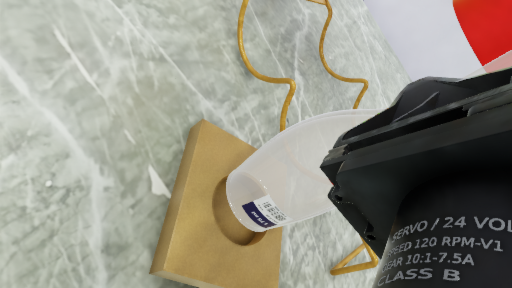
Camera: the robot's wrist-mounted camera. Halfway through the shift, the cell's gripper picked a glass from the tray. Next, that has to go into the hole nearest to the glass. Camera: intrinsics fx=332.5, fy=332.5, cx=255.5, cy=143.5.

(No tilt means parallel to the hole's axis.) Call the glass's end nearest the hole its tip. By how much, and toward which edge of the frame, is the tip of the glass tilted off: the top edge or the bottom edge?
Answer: 4.9° toward the bottom edge
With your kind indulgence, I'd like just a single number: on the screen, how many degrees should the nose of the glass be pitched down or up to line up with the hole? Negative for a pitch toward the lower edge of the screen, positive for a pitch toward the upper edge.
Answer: +4.9°
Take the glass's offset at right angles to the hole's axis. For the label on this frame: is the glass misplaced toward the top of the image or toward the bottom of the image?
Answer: Top
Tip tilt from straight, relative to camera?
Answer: 11.1° toward the camera.
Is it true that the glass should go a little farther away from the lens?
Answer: No
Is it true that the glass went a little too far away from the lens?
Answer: Yes
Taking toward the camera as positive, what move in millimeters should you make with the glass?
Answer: 3.2 mm
